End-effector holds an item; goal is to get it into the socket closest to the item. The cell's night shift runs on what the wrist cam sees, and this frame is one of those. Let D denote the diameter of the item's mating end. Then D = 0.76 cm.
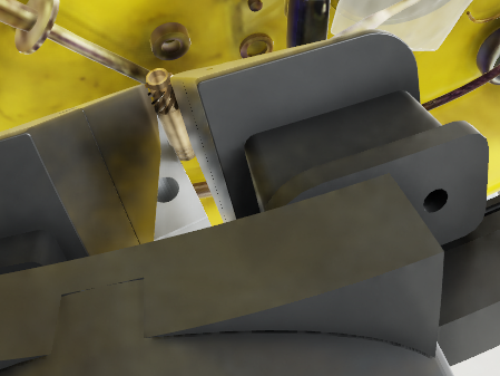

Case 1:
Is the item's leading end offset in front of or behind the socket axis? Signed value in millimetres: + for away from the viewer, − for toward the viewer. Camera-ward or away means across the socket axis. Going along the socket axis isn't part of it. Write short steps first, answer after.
Leading end at (186, 152), socket at (165, 189)
Gap along the axis ≈ 0.7 mm
Pushed straight in, it lands at (187, 153)
Its miss has a component of 24.5 px away from the viewer
Scale that way ≈ 2.81 px/mm
Offset = 24.5 / 2.81 = 8.7 mm
=> 8.7
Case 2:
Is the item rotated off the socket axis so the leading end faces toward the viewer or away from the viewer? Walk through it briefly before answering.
If it were straight, the item would be seen about 35° from end-on
It's seen about 39° from end-on
Its rear end leans 39 - 35 = 4° away from the viewer, so its leading end points toward the viewer
=> Toward
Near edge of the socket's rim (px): (169, 201)
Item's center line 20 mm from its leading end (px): (169, 109)
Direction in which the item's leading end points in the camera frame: [0.25, 0.65, 0.71]
